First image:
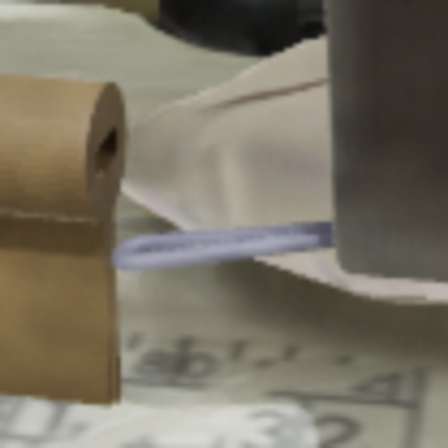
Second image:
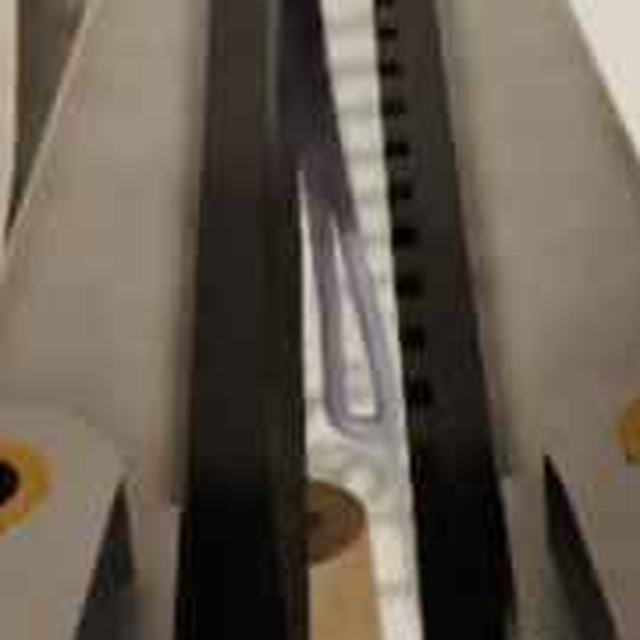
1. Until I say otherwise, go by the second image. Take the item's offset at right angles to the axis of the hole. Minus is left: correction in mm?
-6.5 mm
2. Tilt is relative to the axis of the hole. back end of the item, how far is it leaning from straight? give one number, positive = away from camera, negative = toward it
-11.2°
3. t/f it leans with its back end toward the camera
true
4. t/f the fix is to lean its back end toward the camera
false
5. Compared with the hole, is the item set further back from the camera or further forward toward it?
Further back
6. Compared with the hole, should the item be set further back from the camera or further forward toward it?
Further forward
